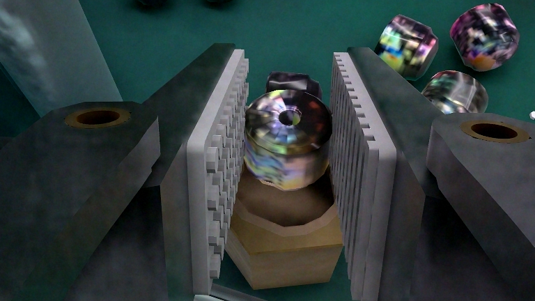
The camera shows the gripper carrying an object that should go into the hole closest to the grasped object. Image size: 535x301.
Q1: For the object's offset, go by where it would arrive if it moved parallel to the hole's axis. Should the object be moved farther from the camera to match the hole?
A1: No
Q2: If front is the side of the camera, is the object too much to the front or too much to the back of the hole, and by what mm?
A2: Too much to the back, 1 mm.
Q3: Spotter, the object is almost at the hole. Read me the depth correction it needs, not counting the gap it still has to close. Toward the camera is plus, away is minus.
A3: +1 mm
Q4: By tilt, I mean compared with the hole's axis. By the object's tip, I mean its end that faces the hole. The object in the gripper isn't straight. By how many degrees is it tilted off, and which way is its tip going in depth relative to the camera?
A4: 11°, tip toward the camera
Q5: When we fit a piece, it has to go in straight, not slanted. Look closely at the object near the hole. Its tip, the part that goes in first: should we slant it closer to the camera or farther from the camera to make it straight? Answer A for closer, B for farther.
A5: B
